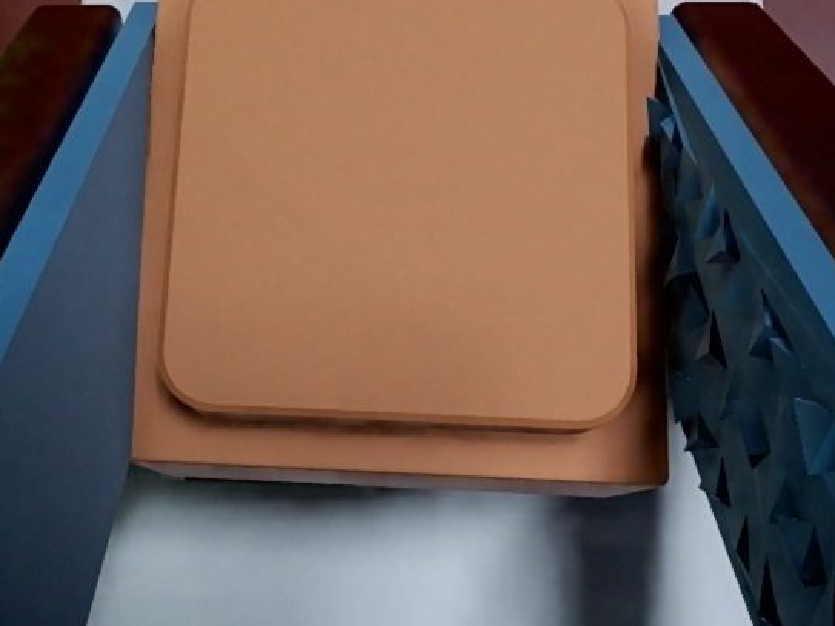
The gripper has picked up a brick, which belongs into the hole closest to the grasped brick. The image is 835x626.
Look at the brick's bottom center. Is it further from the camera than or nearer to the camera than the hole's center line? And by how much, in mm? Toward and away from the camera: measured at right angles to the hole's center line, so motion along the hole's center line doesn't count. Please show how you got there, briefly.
Bottom at [394, 266], hole at [396, 261]
Gap along the axis ≈ 6.6 mm
Pushed straight in, it lands at [392, 289]
Its miss has a component of 27.7 px nearer to the camera
Scale that way ≈ 12.26 px/mm
Offset = 27.7 / 12.26 = 2.3 mm
Final answer: Nearer, 2.3 mm
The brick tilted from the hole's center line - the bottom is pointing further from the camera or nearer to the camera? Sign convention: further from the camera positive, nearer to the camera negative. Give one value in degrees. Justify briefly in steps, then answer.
Bottom at [394, 266]
20 mm back along its center line: [399, 200]
If it were straight, that would be at [402, 174]
The difference has a component of 25.4 px nearer to the camera
At about 15.74 px/mm, that's 25.4 / 15.74 = 1.6 mm
Its top leans asin(1.6 / 20) = 5° that way, so its bottom points further from the camera
Final answer: +5
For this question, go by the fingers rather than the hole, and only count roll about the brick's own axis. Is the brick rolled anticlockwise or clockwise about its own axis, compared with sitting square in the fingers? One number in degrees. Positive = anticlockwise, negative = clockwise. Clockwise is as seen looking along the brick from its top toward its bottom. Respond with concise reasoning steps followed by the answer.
Across its bottom, its midline runs from [181, 257] to [610, 275]
Square in the fingers, that would run from [181, 265] to [609, 266]
So it's rolled about 2° clockwise
Final answer: -2
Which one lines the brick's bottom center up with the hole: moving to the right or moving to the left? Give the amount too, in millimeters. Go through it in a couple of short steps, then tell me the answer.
Bottom at [394, 266], hole at [396, 261]
Gap along the axis ≈ 6.6 mm
Pushed straight in, it lands at [392, 289]
Its miss has a component of 2.1 px to the left
Scale that way ≈ 12.69 px/mm
Offset = 2.1 / 12.69 = 0.2 mm
Final answer: Right, 0.2 mm
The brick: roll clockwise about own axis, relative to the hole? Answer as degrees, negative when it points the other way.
+1
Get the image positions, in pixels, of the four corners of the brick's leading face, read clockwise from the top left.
[197, 58], [607, 71], [612, 498], [164, 475]
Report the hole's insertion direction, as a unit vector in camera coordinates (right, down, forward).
[0.03, 0.36, 0.93]
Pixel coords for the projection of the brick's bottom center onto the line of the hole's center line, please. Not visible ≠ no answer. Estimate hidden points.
[399, 237]
